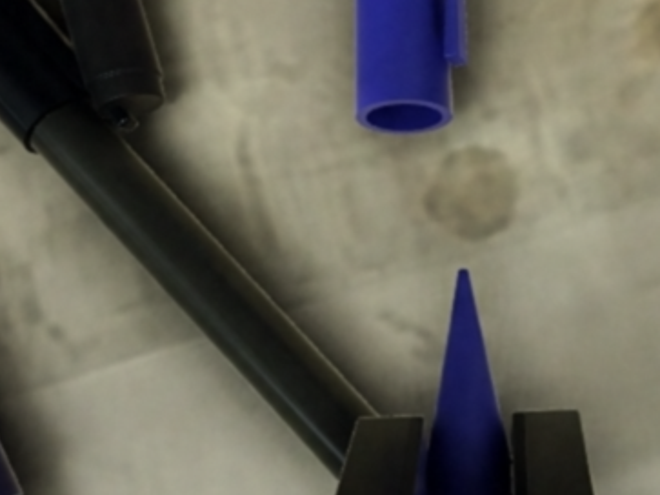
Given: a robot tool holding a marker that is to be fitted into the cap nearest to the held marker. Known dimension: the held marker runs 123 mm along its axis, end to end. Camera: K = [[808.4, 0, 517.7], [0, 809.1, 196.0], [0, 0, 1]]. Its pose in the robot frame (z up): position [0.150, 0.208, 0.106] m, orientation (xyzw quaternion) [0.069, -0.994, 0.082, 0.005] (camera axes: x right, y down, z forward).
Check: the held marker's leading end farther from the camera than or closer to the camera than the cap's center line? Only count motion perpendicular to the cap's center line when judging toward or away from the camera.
closer
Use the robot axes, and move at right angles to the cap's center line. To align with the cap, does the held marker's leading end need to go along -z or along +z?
-z
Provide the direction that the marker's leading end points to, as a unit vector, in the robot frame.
[0.18, -0.98, -0.09]
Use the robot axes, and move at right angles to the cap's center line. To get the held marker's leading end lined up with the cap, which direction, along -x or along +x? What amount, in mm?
6.4 mm +x
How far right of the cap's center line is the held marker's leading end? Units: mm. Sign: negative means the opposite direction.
6.0
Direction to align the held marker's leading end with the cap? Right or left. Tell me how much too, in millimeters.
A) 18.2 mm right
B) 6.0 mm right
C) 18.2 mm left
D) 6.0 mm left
D
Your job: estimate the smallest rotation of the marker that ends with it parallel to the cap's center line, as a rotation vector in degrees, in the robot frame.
[0, 0, 1]
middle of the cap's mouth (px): (404, 117)
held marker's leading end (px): (463, 268)
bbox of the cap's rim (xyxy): [365, 103, 442, 130]
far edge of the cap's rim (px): (406, 130)
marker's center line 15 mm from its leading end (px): (467, 416)
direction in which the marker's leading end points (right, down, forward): [-0.05, -0.97, 0.25]
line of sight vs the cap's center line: 69.4°
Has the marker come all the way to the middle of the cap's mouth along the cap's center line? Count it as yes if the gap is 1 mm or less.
no
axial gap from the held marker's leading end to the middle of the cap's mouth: 20.7 mm
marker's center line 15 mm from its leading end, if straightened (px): (469, 416)
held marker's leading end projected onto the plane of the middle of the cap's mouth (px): (455, 86)
